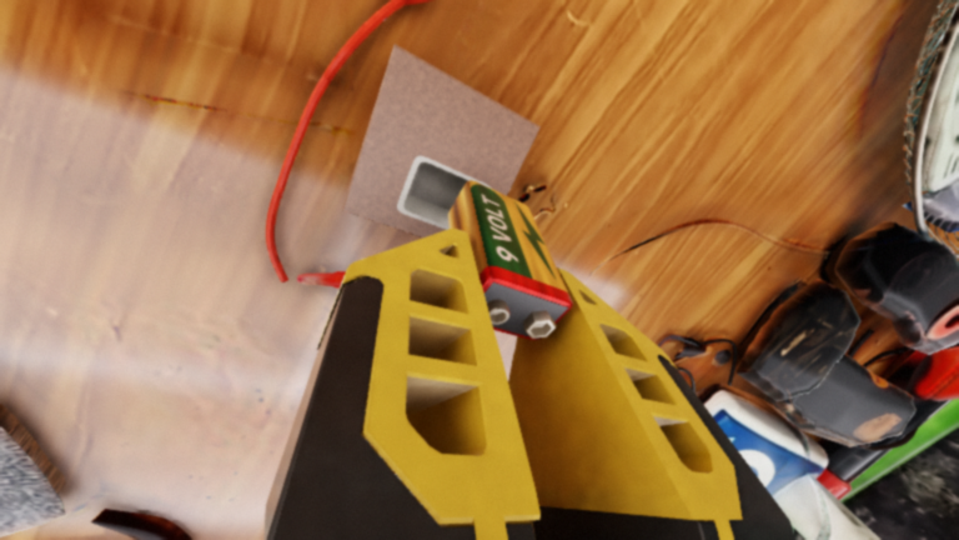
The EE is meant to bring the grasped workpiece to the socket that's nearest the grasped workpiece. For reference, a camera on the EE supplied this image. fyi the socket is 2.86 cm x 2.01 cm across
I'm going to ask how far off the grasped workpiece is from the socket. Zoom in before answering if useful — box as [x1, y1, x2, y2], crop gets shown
[360, 110, 610, 360]
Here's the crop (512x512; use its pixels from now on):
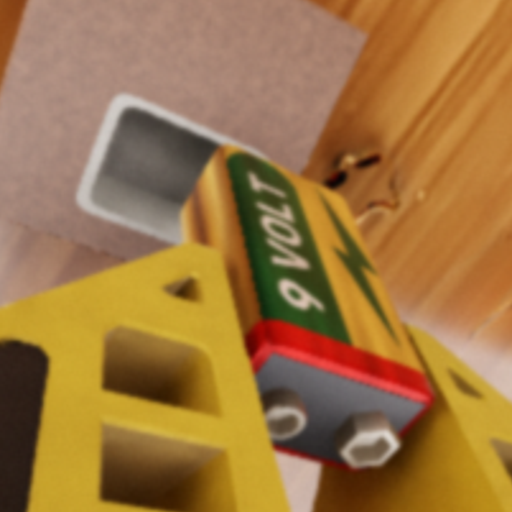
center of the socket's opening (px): (175, 182)
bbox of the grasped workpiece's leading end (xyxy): [174, 136, 350, 269]
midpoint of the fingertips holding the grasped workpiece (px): (280, 310)
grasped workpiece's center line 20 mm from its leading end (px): (284, 282)
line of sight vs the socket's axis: 18°
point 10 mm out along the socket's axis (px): (184, 197)
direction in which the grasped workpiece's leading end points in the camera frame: [-0.13, -0.65, 0.75]
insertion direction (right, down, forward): [-0.25, -0.45, 0.86]
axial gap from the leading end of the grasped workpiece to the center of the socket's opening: 24.4 mm
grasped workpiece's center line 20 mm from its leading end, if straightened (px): (303, 252)
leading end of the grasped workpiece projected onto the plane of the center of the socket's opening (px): (228, 170)
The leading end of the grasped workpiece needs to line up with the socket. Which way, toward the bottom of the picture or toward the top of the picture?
down
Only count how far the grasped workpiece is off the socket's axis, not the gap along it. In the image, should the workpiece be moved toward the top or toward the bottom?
Bottom
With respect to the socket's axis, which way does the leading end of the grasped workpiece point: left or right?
right
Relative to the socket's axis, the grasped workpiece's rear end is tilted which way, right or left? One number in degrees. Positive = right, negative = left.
-7
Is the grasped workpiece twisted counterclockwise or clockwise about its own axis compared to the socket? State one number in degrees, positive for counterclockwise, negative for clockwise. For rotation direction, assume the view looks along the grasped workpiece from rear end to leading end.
-1
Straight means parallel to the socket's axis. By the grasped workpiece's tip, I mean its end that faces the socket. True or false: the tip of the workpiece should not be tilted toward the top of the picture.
True
